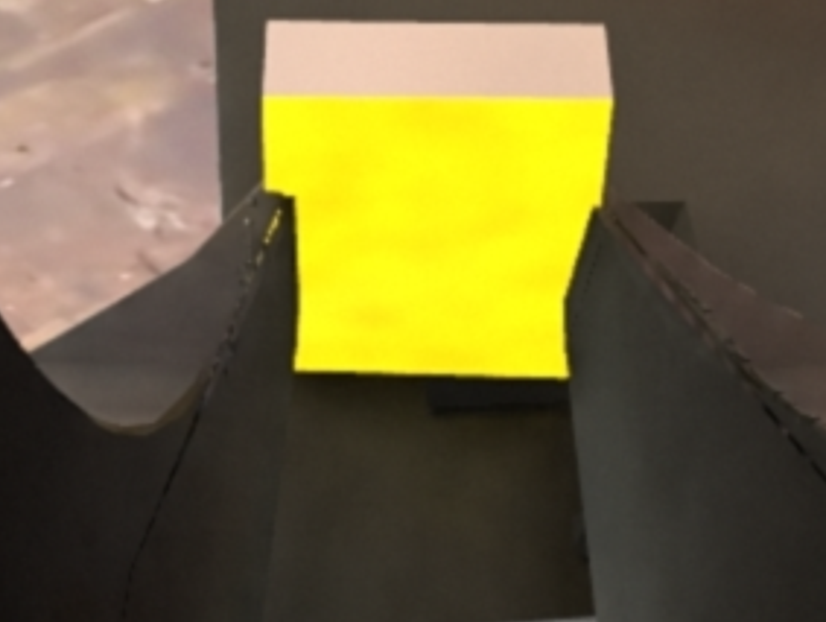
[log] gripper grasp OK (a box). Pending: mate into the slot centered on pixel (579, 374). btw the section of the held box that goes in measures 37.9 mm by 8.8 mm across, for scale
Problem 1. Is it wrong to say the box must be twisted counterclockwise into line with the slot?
No
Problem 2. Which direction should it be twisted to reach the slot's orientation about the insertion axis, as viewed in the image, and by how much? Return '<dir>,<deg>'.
counterclockwise,5.2
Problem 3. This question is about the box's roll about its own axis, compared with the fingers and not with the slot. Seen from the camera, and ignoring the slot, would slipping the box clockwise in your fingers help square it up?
Yes
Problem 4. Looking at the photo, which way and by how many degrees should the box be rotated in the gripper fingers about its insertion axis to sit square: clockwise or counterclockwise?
clockwise, 1.7°
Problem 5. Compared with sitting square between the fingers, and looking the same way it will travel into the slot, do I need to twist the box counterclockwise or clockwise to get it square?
clockwise
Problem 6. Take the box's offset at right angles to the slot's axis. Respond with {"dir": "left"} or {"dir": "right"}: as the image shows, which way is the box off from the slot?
{"dir": "left"}
